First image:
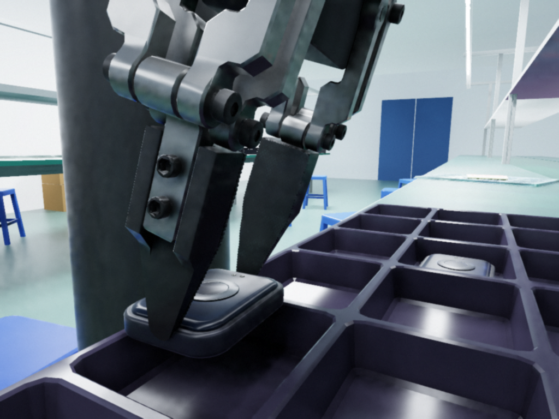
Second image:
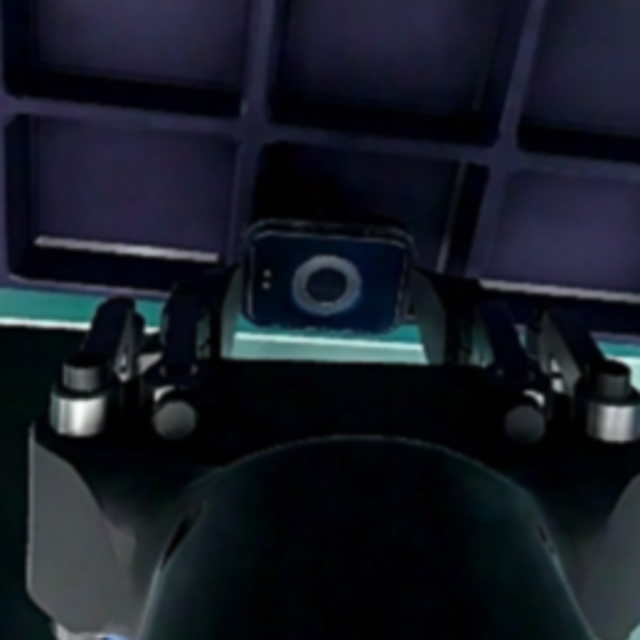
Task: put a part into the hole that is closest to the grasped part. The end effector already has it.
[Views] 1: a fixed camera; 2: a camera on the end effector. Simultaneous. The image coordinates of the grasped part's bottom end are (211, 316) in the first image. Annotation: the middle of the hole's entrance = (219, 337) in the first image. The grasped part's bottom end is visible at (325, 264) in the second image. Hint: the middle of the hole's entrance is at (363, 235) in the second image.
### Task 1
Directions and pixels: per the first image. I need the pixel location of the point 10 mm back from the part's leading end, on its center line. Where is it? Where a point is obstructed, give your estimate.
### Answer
(210, 289)

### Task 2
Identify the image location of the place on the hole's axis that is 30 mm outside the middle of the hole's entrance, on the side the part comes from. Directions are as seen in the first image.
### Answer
(218, 245)

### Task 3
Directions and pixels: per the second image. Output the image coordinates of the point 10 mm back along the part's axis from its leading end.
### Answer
(326, 284)

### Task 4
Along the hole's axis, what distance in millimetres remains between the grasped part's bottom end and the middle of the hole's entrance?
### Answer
0.2 mm

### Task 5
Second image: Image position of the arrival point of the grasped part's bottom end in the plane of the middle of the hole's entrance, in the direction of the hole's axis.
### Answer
(325, 264)

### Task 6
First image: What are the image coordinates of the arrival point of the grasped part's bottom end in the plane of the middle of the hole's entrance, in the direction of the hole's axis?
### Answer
(211, 317)

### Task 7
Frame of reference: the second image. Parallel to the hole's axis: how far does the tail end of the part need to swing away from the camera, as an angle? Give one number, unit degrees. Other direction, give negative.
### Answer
-0.1

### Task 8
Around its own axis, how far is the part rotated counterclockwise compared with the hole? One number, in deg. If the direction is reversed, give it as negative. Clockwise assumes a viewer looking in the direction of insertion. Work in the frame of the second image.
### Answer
1.6

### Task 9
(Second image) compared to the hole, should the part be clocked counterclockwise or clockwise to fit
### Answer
clockwise

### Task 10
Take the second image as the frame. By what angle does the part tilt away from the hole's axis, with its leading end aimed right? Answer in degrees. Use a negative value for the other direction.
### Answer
0.1

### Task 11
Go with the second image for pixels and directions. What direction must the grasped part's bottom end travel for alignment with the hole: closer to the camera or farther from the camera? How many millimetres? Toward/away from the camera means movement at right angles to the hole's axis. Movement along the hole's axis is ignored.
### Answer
9.0 mm closer

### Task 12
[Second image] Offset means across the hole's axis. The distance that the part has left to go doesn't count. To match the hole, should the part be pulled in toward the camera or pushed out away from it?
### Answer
Pulled in

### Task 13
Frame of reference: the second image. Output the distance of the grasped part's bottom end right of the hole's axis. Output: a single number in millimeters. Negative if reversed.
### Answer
-12.1

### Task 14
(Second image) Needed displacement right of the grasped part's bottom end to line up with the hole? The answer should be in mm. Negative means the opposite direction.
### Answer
12.1

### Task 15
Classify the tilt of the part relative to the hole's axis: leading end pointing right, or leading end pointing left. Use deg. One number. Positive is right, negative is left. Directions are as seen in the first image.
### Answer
0.1

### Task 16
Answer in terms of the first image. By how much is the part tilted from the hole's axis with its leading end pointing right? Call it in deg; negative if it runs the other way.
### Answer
0.1
